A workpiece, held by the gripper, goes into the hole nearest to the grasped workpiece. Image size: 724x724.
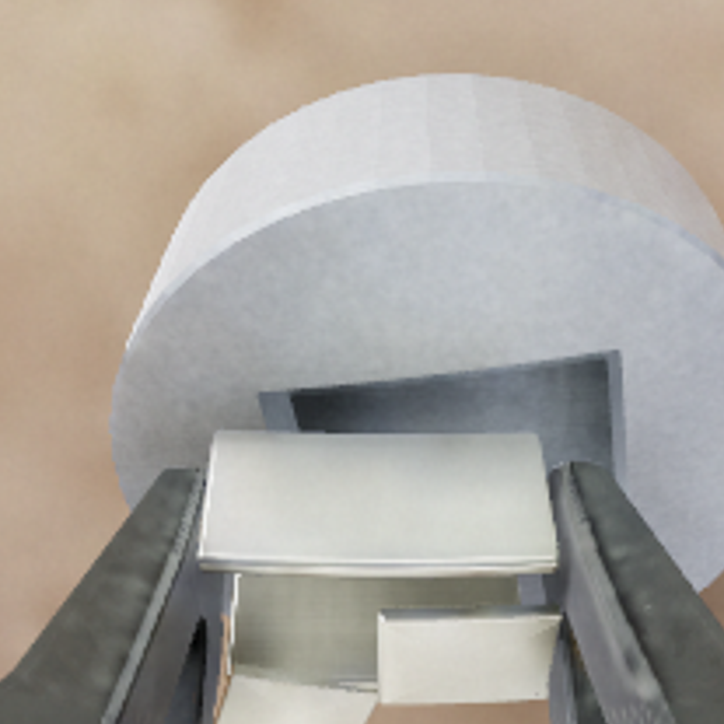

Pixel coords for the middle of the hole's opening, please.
(456,484)
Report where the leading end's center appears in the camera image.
(375,495)
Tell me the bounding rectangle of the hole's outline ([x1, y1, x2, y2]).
[255, 348, 631, 587]
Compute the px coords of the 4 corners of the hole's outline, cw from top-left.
(255,392), (620,348), (631,552), (318,587)
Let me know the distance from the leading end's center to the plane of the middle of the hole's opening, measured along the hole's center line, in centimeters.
0.23 cm
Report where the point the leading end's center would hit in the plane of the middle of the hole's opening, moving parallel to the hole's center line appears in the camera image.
(376,481)
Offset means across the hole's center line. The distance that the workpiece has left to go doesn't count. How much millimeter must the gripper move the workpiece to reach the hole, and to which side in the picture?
8.8 mm to the right
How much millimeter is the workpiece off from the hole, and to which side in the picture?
8.8 mm to the left
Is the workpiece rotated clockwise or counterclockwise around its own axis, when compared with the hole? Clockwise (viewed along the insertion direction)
clockwise
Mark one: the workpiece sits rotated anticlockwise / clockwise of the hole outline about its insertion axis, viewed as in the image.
clockwise
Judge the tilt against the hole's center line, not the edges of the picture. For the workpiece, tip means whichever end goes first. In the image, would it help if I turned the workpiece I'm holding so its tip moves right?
Yes
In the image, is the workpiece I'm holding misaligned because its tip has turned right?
No
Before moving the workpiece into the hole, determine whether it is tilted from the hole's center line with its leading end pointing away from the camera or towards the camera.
towards
